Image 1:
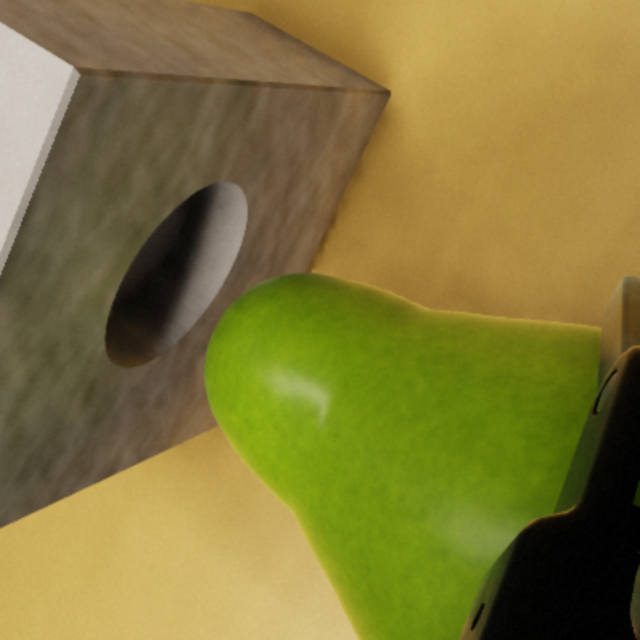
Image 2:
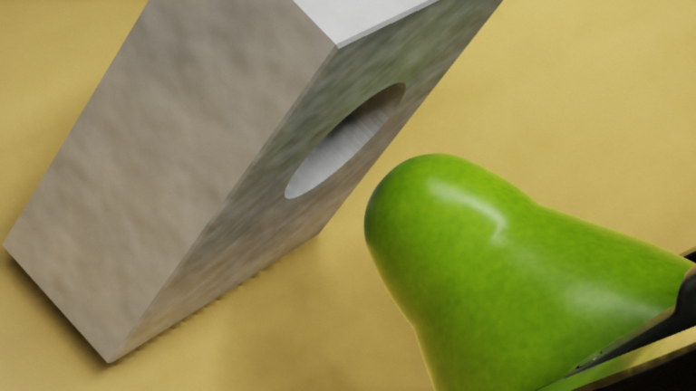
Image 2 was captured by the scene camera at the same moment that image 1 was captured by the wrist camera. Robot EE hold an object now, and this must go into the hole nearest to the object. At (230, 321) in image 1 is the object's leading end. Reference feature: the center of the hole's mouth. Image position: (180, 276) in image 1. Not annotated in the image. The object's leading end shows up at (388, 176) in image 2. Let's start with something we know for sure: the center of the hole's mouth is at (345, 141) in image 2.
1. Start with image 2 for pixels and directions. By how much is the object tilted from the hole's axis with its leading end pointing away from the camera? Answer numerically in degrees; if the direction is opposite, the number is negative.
1

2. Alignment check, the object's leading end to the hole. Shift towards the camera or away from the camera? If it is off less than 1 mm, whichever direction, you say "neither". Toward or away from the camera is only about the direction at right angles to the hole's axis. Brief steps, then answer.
Image 2: leading end at (388, 176), hole at (345, 141)
Image 1: leading end at (230, 321), hole at (180, 276)
Let g be the gap along the axis, d the offset away from image 2's camera, and s the offset to the right in image 2
s ≈ 1.4 mm
In image 2 it looks 11.9 mm out along the axis: 0.98 g + 0.2 d = 11.9
In image 1 it looks 1.6 mm across the axis (down is positive): -0.97 d - 0.26 s = 1.6
Solving: g = 12.6 mm, d = -2.0 mm
Answer: Away

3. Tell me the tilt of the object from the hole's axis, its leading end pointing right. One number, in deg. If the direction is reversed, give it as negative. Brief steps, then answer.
Leading end at (388, 176)
50 mm back along its center line: (554, 345)
If it were straight, that would be at (552, 347)
The difference has a component of 3.1 px right
At about 4.8 px/mm, that's 3.1 / 4.8 = 0.6 mm
Its tail end leans asin(0.6 / 50) = 1° that way, so its leading end points left
Answer: -1
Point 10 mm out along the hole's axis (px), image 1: (227, 307)
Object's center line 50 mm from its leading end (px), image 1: (492, 498)
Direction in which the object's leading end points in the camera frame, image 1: [-0.81, -0.51, 0.30]
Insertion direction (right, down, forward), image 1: [-0.82, -0.50, 0.29]
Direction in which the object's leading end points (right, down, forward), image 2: [-0.69, -0.70, 0.19]
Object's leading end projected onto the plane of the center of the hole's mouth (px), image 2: (348, 135)
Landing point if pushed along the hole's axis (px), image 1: (170, 282)
